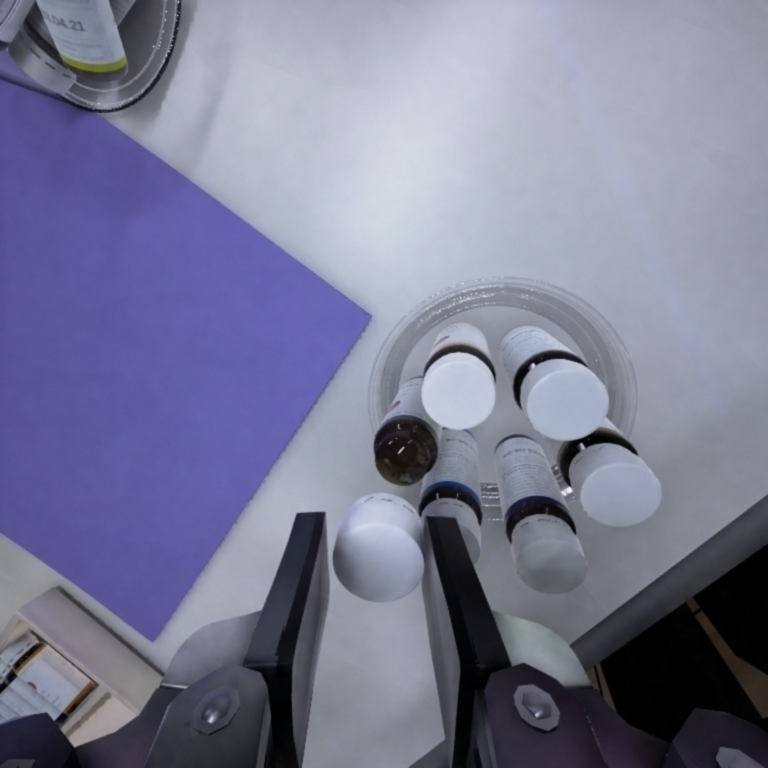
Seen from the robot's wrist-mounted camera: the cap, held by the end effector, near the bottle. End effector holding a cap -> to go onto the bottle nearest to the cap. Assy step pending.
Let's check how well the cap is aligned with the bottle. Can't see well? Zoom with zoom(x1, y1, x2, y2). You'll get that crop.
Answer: zoom(320, 390, 530, 600)
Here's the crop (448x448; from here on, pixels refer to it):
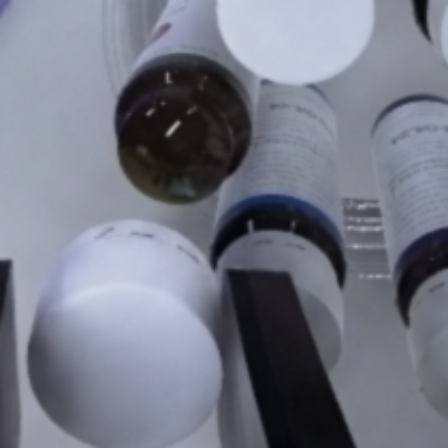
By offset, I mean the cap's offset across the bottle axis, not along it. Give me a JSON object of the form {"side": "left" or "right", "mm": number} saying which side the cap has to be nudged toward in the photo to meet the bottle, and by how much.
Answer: {"side": "left", "mm": 0.7}
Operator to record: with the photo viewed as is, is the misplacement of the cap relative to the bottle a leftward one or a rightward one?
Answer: Rightward
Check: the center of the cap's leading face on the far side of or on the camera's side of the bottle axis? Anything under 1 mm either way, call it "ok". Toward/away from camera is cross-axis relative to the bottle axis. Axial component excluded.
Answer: far side
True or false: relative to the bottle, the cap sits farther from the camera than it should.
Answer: True
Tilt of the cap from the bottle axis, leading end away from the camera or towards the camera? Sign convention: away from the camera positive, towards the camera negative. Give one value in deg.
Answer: 5
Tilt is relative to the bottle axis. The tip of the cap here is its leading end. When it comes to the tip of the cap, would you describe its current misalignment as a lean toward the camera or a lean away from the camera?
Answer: Away
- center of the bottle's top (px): (172, 154)
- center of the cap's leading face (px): (133, 294)
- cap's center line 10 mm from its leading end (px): (126, 350)
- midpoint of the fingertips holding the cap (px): (125, 342)
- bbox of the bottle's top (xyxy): [117, 102, 229, 205]
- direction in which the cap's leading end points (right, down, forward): [0.07, -0.25, 0.97]
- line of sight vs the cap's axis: 36°
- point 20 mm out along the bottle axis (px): (149, 227)
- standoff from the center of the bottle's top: 3.14 cm
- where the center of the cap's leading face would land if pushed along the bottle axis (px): (173, 165)
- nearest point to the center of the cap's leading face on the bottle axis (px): (131, 280)
